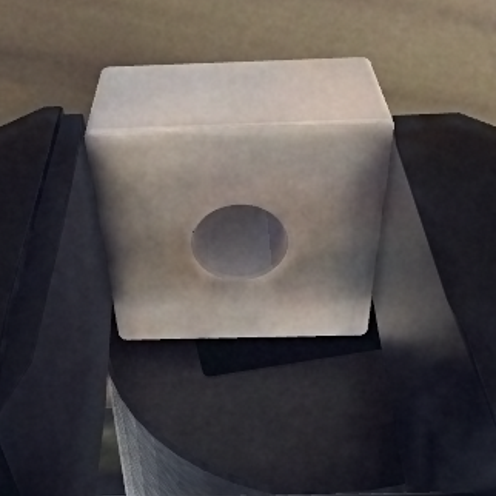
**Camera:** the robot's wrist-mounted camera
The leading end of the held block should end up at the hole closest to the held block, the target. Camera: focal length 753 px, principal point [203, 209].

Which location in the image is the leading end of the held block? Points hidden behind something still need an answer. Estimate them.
[240, 296]

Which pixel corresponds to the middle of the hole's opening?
[310, 311]

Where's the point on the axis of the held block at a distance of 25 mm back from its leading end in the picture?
[238, 125]

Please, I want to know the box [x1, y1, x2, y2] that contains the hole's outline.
[182, 255, 451, 377]

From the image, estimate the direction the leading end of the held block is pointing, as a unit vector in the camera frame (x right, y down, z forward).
[0.04, 0.81, 0.59]

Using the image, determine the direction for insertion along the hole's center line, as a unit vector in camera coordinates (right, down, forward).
[0.03, 0.81, 0.58]

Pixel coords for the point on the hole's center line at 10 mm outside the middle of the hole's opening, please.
[314, 252]

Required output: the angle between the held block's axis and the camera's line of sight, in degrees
47°

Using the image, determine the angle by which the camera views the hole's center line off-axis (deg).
47°

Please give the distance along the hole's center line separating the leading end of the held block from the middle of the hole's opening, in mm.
4 mm

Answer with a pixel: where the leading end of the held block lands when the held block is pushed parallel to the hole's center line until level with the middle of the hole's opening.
[240, 321]

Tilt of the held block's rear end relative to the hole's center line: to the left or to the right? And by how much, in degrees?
0°

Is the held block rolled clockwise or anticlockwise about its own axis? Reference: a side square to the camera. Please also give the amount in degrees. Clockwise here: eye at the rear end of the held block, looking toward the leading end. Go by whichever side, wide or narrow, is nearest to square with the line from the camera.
Anticlockwise, 1°

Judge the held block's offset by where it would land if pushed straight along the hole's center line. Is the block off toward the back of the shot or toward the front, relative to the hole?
Toward the front

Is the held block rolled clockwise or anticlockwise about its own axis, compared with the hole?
Clockwise

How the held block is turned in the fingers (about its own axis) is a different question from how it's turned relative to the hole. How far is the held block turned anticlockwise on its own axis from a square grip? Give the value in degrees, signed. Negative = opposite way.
1
